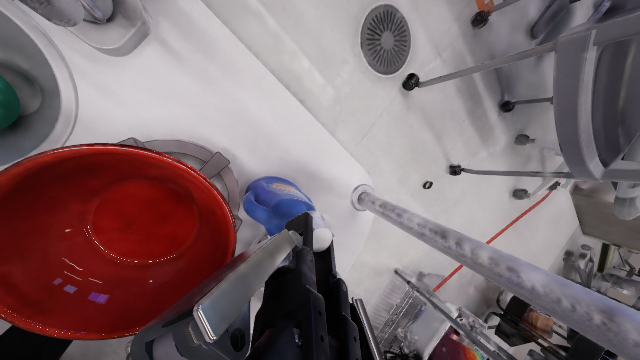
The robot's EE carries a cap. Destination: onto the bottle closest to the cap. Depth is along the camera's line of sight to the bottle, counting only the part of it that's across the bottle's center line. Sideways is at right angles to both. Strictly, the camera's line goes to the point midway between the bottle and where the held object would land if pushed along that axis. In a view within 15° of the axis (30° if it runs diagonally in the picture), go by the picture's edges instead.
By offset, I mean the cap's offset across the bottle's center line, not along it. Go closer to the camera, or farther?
Farther.

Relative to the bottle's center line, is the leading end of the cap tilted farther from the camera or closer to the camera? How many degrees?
Closer, 1.6°
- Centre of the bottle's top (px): [295, 227]
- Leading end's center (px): [309, 225]
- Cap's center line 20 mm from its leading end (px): [318, 237]
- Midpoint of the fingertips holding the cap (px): [309, 229]
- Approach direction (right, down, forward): [-0.38, -0.22, 0.90]
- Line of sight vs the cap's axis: 33.7°
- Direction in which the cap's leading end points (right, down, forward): [-0.38, -0.25, 0.89]
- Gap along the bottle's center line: 0.0144 m
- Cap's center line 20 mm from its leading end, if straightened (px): [318, 236]
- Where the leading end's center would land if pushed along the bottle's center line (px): [303, 218]
